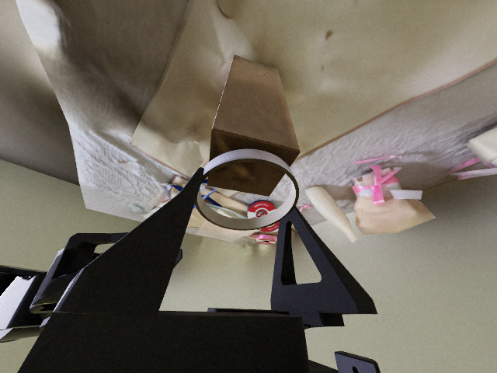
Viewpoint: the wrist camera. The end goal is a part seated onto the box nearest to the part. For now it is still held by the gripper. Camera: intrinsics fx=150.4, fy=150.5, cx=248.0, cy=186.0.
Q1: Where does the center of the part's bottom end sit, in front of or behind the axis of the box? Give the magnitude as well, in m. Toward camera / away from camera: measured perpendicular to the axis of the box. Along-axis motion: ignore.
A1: 0.0115 m behind
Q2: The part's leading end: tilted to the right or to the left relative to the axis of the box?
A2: left
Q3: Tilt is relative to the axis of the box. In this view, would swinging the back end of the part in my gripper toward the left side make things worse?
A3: No
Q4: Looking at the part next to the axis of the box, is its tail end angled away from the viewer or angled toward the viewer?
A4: toward
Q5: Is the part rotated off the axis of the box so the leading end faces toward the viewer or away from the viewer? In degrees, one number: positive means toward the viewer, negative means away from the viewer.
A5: -11
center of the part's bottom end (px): (246, 192)
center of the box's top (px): (247, 171)
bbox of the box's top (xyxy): [206, 129, 301, 196]
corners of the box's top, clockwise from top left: (211, 129), (301, 152), (269, 196), (206, 185)
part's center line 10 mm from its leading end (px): (247, 201)
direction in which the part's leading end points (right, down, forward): [-0.06, -0.68, 0.73]
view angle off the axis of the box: 48°
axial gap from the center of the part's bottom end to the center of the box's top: 0.0132 m
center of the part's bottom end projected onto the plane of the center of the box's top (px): (246, 180)
